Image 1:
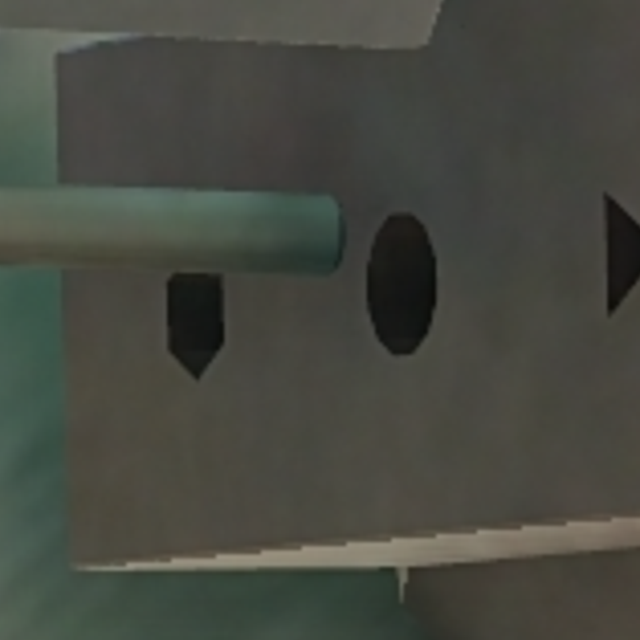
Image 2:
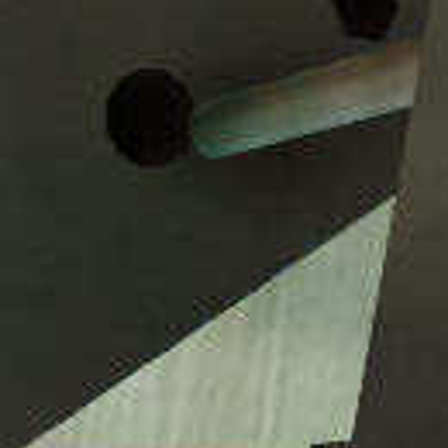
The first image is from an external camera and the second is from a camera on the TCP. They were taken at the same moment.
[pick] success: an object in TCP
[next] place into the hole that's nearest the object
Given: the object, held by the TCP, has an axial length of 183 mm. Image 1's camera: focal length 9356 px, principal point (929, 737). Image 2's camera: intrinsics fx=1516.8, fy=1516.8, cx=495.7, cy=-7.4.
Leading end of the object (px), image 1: (337, 236)
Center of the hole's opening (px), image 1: (401, 284)
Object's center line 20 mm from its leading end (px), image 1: (82, 227)
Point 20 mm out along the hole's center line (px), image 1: (168, 281)
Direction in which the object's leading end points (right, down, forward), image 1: [0.94, 0.02, 0.33]
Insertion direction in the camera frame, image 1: [0.84, -0.02, 0.54]
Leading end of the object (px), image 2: (206, 131)
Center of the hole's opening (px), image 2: (151, 117)
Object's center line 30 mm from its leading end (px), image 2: (414, 72)
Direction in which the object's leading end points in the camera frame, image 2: [-0.79, 0.25, 0.56]
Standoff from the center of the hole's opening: 3.7 mm
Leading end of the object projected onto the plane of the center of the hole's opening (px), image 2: (189, 135)
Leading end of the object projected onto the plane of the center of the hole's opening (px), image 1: (379, 237)
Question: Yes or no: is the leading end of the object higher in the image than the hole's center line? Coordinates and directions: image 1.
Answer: Yes
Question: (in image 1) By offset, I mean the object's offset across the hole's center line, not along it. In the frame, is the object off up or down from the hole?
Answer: up
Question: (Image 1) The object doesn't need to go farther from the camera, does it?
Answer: No, it doesn't.
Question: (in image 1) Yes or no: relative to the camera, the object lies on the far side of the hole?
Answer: Yes
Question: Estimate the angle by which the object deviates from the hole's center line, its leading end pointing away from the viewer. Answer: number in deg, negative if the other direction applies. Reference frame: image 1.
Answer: -13
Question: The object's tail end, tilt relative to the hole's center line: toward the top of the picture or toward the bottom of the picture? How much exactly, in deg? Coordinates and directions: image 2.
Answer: 0 degrees
